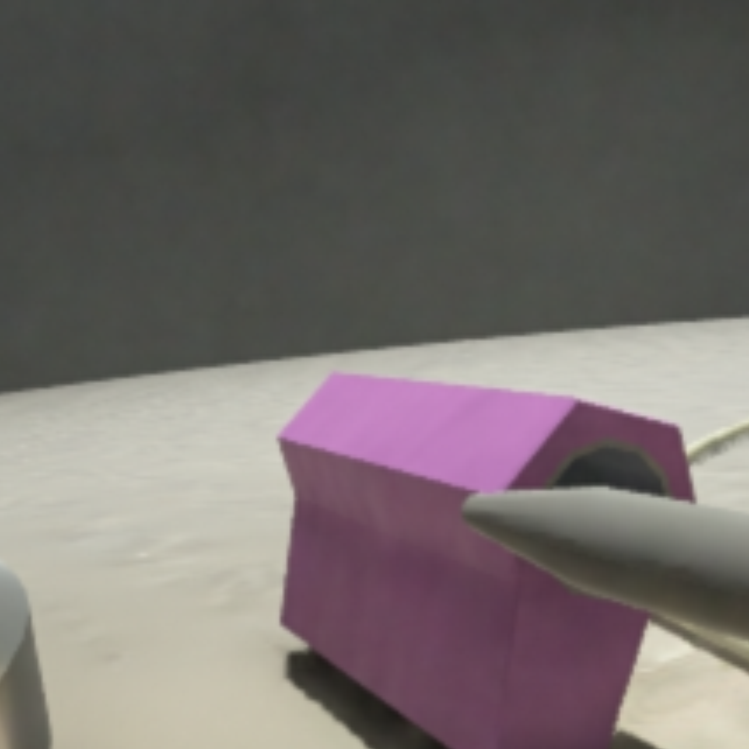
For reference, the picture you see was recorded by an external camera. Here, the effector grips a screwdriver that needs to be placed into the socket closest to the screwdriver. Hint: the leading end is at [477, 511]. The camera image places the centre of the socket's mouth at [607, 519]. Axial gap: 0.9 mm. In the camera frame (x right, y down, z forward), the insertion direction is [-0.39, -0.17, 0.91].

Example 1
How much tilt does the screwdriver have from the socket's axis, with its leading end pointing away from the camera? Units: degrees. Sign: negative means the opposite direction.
-1
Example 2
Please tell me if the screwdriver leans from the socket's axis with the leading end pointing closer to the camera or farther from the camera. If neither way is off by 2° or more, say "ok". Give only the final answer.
ok
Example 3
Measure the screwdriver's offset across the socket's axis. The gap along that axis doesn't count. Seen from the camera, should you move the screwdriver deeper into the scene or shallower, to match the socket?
Deeper
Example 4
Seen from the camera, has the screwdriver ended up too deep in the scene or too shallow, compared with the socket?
Too shallow
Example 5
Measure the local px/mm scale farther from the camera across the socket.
12.0
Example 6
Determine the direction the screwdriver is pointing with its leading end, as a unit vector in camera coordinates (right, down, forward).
[-0.42, -0.14, 0.90]
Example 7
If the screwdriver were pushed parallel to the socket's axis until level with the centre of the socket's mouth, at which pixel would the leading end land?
[471, 509]
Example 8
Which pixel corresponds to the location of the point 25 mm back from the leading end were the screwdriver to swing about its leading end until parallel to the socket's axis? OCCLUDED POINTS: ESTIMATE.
[703, 581]
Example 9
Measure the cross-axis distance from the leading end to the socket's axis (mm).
11 mm
